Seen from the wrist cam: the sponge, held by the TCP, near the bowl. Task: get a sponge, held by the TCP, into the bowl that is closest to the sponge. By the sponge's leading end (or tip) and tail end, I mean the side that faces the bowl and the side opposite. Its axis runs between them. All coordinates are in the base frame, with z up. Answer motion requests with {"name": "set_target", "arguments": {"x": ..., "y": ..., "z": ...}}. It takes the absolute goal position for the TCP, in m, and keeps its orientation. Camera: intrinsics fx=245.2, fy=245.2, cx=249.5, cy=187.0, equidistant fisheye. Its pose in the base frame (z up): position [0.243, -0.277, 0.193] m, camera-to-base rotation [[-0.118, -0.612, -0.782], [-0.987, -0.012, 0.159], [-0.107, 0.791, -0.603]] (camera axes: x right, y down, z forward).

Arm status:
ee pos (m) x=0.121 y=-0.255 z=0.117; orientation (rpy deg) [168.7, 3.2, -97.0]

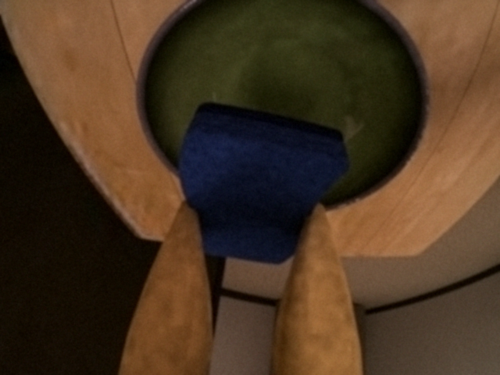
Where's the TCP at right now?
x=0.121 y=-0.255 z=0.117
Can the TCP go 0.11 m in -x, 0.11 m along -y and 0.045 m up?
{"name": "set_target", "arguments": {"x": 0.011, "y": -0.365, "z": 0.162}}
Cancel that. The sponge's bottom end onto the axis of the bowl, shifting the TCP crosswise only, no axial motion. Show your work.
Now at x=0.121 y=-0.255 z=0.117
Move by x=0.007 y=-0.017 z=0.000
x: 0.121 + 0.007 = 0.128
y: -0.255 - 0.017 = -0.272
z: 0.117 + 0.000 = 0.117
Final answer: {"name": "set_target", "arguments": {"x": 0.128, "y": -0.272, "z": 0.117}}
